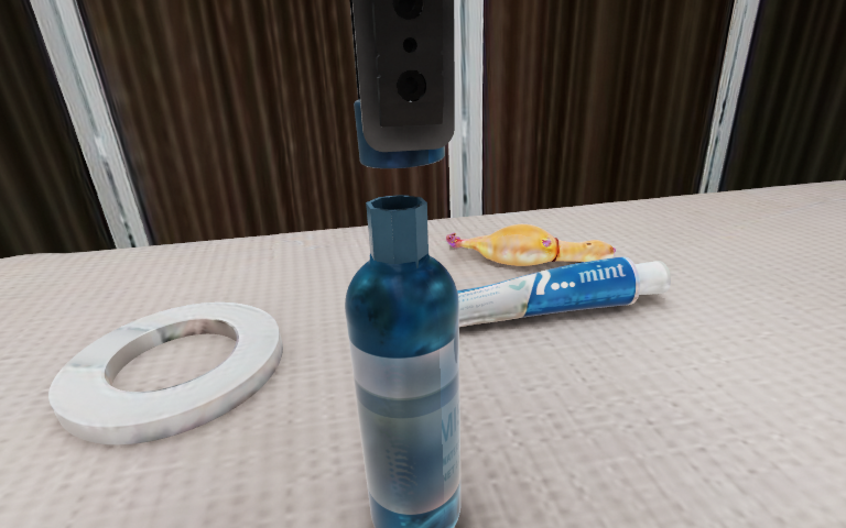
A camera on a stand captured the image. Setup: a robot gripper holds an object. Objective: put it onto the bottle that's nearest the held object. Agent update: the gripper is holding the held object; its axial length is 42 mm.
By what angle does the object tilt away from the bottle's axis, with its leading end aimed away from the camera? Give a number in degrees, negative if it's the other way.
0

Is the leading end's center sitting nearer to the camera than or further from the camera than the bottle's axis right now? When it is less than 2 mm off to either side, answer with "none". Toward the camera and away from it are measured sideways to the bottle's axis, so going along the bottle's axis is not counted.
nearer
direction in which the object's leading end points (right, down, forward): [0.05, 0.92, 0.39]
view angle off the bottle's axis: 74°
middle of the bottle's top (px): (395, 202)
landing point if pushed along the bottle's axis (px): (405, 207)
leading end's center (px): (402, 160)
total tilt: 1°
